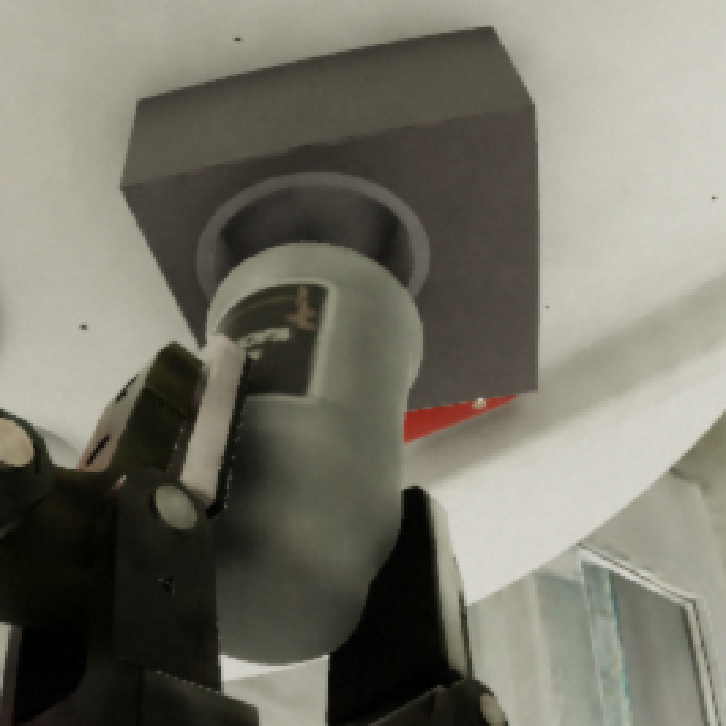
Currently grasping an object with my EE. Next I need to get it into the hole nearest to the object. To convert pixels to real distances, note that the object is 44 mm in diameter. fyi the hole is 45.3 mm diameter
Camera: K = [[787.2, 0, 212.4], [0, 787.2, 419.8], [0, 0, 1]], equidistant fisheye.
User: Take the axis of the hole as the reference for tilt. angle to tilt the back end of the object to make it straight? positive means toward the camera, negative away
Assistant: -15°

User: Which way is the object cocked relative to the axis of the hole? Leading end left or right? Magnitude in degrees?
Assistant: Right, 8°

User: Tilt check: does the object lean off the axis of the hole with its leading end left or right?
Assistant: Right

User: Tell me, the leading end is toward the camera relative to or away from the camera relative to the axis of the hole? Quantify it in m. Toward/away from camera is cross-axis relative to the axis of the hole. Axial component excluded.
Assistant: 0.000 m

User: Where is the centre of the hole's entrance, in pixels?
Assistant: (313, 266)

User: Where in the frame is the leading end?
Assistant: (314, 336)

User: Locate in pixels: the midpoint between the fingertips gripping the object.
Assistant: (295, 456)

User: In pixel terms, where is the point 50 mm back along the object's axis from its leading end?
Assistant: (279, 513)

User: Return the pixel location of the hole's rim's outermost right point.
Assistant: (414, 261)

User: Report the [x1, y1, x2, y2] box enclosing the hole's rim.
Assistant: [210, 184, 414, 335]

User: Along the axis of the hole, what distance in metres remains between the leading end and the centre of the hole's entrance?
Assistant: 0.021 m

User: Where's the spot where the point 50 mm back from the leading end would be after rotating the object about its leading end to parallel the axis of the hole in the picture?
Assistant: (325, 560)

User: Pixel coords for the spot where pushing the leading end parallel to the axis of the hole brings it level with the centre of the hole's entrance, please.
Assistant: (310, 268)

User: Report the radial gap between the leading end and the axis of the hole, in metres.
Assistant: 0.001 m
